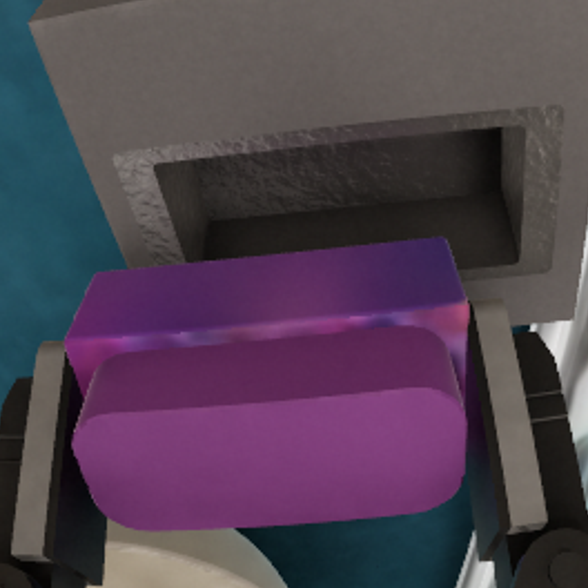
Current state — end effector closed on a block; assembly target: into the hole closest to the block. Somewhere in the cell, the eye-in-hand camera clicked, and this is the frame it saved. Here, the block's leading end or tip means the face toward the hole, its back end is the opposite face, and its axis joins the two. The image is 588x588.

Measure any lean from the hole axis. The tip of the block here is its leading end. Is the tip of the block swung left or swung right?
It's swung left.

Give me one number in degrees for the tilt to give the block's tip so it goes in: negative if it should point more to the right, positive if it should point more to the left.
-3°

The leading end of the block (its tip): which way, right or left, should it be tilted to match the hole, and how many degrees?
Right, 3°

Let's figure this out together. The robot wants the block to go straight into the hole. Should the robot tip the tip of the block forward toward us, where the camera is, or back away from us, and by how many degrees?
Forward toward us, 14 degrees.

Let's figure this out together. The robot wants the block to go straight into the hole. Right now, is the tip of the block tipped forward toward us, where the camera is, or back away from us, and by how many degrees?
Back away from us, 14 degrees.

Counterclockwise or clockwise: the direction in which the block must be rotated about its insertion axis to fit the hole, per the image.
counterclockwise

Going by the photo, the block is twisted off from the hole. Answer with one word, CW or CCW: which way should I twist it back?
CCW

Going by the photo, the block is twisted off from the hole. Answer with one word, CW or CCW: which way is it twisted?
CW

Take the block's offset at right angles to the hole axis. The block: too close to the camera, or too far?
Too far

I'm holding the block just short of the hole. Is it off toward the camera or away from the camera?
It's off away from the camera.

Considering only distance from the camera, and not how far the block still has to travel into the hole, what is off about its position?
It is too far from the camera

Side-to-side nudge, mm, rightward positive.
11.8 mm

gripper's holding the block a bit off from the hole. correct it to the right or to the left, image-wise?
to the right
